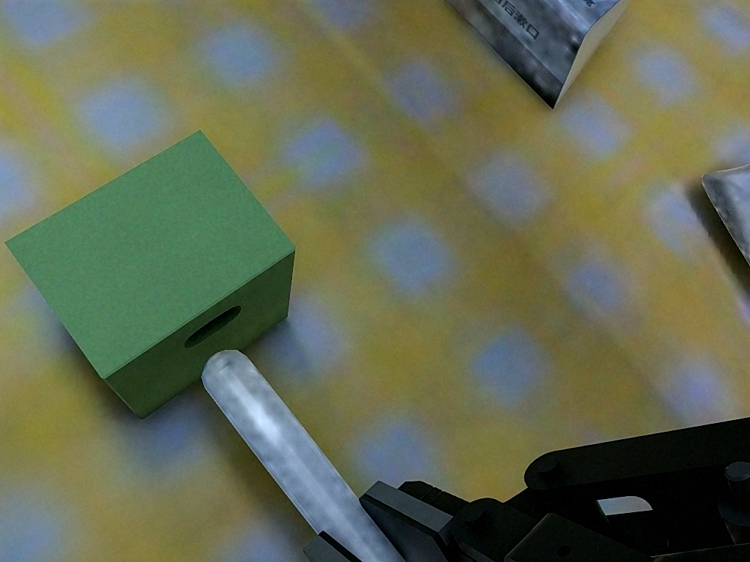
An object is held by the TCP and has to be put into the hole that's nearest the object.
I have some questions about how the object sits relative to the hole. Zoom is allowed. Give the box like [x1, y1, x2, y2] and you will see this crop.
[130, 280, 370, 520]
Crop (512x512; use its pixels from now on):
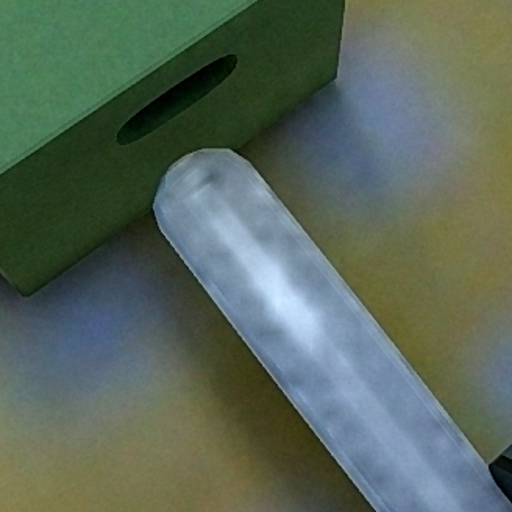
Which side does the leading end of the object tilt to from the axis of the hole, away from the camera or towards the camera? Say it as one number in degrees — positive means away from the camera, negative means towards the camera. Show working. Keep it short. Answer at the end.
Leading end at [179, 160]
30 mm back along its center line: [316, 346]
If it were straight, that would be at [319, 344]
The difference has a component of 0.3 px away from the camera
At about 0.74 px/mm, that's 0.3 / 0.74 = 0.4 mm
Its rear end leans asin(0.4 / 30) = 1° that way, so its leading end points towards the camera
Answer: -1
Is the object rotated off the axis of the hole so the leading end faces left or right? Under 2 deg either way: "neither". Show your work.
Leading end at [179, 160]
30 mm back along its center line: [316, 346]
If it were straight, that would be at [319, 344]
The difference has a component of 4.2 px left
At about 8.14 px/mm, that's 4.2 / 8.14 = 0.5 mm
Its rear end leans asin(0.5 / 30) = 1° that way, so its leading end points right
Answer: neither
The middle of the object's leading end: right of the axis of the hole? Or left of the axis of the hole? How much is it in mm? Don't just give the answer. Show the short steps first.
Leading end at [179, 160], hole at [178, 99]
Gap along the axis ≈ 7.7 mm
Pushed straight in, it lands at [145, 114]
Its miss has a component of 35.5 px left
Scale that way ≈ 7.76 px/mm
Offset = 35.5 / 7.76 = 4.6 mm
Answer: left, 4.6 mm
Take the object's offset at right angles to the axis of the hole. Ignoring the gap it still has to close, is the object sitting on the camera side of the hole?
Yes
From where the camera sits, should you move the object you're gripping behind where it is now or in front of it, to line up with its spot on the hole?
Behind
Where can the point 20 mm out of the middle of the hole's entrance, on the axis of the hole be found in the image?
[267, 216]
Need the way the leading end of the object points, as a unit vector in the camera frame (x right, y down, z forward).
[-0.61, -0.77, 0.17]
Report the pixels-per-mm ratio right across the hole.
7.7
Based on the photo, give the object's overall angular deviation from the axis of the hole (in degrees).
1 deg
